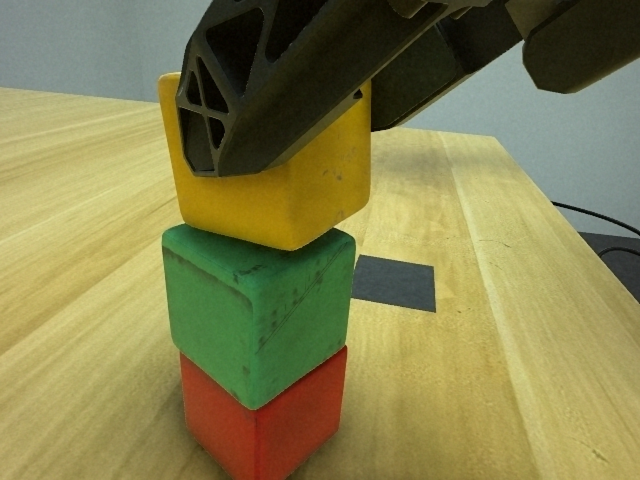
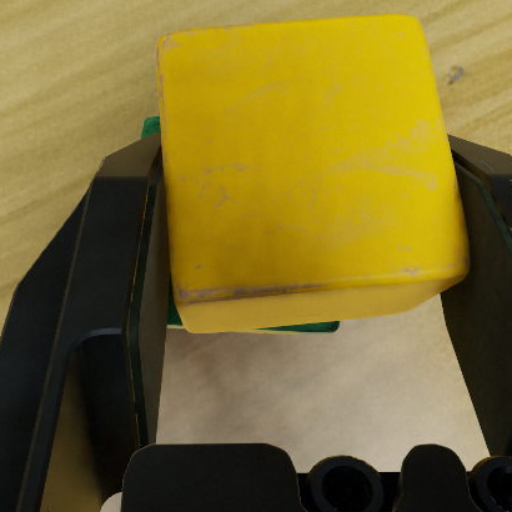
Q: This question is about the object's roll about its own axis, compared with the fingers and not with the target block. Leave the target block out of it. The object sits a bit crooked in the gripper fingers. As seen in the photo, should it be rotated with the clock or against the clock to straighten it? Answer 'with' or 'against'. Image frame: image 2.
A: with
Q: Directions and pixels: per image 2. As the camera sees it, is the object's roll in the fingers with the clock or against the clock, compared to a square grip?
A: against the clock
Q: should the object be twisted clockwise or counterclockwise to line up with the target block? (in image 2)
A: clockwise
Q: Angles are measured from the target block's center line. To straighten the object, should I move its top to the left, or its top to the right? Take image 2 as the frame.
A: Top to the right
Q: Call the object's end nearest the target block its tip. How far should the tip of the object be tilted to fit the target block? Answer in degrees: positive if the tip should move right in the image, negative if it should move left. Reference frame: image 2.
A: -3°
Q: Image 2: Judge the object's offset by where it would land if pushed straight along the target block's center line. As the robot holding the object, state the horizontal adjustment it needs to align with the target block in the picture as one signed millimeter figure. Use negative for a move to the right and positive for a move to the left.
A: +8 mm
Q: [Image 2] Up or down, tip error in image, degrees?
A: Down 6°
